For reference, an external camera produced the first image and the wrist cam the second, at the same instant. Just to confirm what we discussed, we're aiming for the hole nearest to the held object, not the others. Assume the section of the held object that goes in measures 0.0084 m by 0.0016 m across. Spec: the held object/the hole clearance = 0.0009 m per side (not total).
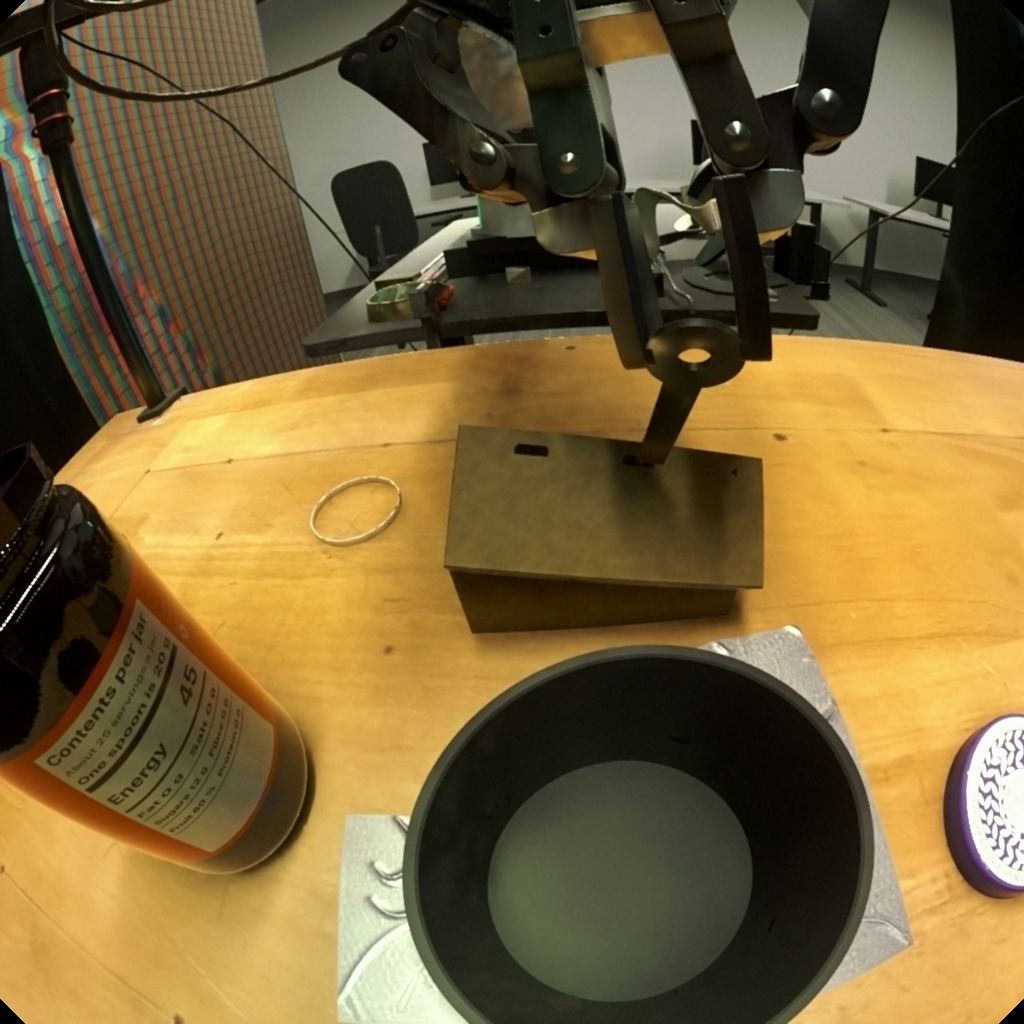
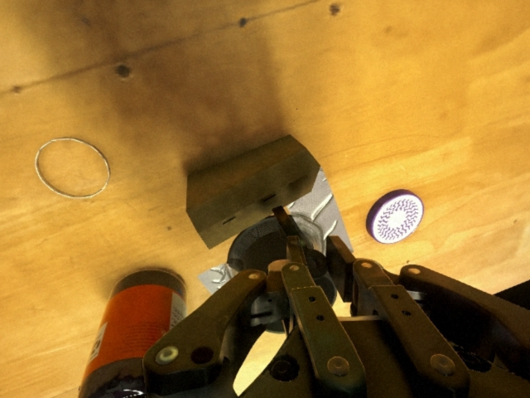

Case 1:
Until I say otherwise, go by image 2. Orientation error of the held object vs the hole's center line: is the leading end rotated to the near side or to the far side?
Far side

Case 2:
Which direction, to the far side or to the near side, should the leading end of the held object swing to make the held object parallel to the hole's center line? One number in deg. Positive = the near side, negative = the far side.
12

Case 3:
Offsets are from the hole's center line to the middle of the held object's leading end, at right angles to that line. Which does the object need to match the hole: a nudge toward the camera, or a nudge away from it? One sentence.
It needs a nudge toward the camera.

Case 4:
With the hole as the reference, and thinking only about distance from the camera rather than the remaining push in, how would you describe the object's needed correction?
Closer to the camera

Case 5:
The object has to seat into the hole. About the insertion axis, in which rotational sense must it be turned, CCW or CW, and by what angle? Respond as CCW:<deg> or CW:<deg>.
CCW:6

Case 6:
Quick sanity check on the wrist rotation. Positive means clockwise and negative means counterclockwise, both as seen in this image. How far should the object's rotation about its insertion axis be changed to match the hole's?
-6°

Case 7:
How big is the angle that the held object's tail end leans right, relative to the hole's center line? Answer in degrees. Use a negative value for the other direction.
-2

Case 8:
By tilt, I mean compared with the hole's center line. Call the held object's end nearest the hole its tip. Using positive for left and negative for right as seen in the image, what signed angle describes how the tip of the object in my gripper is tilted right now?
-2°
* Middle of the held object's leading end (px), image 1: x=649, y=461
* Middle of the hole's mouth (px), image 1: x=639, y=460
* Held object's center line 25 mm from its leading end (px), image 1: x=670, y=413
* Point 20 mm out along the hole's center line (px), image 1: x=660, y=440
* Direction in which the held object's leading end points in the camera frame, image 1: [0.04, 0.37, 0.93]
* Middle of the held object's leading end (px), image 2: x=276, y=207
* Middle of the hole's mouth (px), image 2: x=269, y=197
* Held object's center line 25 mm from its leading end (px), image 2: x=293, y=234
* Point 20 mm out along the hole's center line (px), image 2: x=285, y=220
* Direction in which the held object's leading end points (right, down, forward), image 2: [-0.43, -0.72, 0.54]
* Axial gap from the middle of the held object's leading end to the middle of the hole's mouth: 7.8 mm
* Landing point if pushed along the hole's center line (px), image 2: x=270, y=198
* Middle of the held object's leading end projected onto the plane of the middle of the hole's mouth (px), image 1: x=641, y=468

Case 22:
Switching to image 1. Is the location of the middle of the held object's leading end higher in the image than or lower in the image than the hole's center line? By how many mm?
2.3 mm lower

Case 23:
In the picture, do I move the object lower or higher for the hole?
Move it higher in the picture.

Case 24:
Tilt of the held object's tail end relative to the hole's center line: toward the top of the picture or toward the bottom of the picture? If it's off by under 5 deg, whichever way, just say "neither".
Up

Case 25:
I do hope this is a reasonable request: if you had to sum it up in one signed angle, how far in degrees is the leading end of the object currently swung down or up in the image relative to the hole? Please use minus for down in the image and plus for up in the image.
-12°

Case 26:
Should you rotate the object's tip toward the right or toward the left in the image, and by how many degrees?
Toward the left, 4°

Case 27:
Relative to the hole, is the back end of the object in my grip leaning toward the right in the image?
No

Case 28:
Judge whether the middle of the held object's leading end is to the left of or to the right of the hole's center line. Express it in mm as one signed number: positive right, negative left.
0.7
